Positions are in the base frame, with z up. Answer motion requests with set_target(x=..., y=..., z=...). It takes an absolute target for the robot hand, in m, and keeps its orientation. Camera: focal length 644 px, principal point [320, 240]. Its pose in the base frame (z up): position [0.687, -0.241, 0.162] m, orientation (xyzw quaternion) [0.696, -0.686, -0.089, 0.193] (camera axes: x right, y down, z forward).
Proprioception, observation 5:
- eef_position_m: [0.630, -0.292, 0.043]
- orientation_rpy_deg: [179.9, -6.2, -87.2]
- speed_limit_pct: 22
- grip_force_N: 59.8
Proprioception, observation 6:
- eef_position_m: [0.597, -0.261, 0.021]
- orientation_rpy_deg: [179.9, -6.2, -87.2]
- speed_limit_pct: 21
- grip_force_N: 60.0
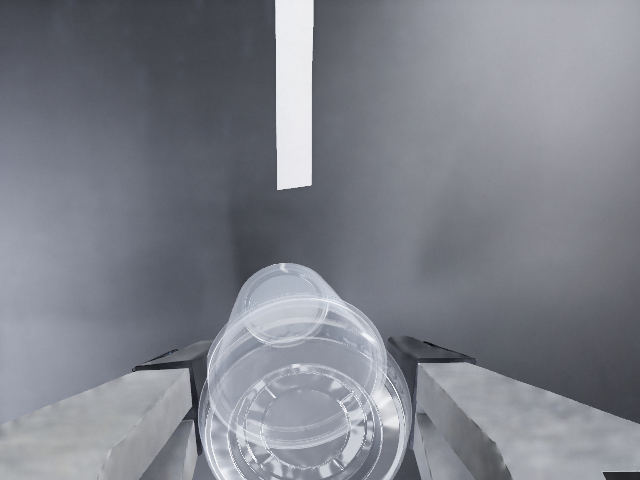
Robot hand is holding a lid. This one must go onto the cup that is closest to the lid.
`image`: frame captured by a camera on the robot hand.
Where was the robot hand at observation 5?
[0.630, -0.292, 0.043]
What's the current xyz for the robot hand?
[0.597, -0.261, 0.021]
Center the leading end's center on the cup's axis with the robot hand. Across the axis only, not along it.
set_target(x=0.599, y=-0.261, z=0.021)
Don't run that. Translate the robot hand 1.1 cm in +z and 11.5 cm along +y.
set_target(x=0.597, y=-0.146, z=0.032)
